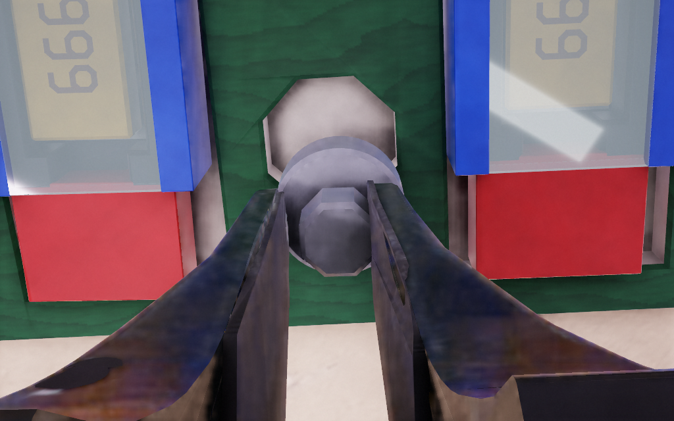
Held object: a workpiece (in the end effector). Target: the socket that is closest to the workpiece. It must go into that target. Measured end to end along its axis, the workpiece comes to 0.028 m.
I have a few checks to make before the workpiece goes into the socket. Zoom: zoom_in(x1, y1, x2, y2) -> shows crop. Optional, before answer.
zoom_in(200, 0, 580, 380)
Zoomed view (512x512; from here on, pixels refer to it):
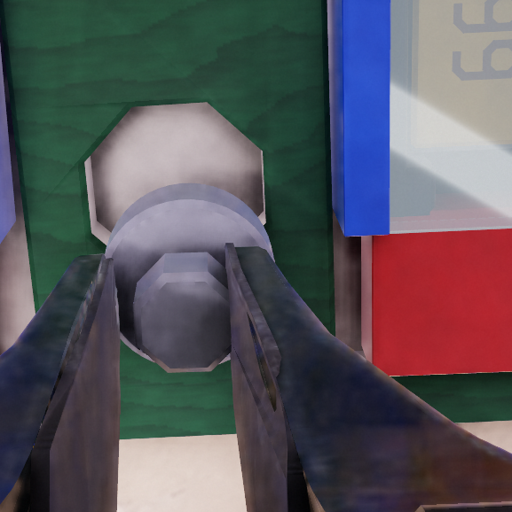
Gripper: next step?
Move the workpiece 3 mm left and 8 mm up in the image. Then guide it straight in.
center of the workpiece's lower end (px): (189,263)
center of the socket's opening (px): (175,194)
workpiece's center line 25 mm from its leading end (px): (187,317)
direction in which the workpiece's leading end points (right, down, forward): [0.01, -0.31, 0.95]
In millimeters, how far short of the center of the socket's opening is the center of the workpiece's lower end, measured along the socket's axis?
Can't tell exactly from nearly end-on: probably 6 to 24 mm. A look from the side would settle it.
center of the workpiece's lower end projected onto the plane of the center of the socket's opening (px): (190,242)
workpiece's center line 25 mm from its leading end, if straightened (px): (184,318)
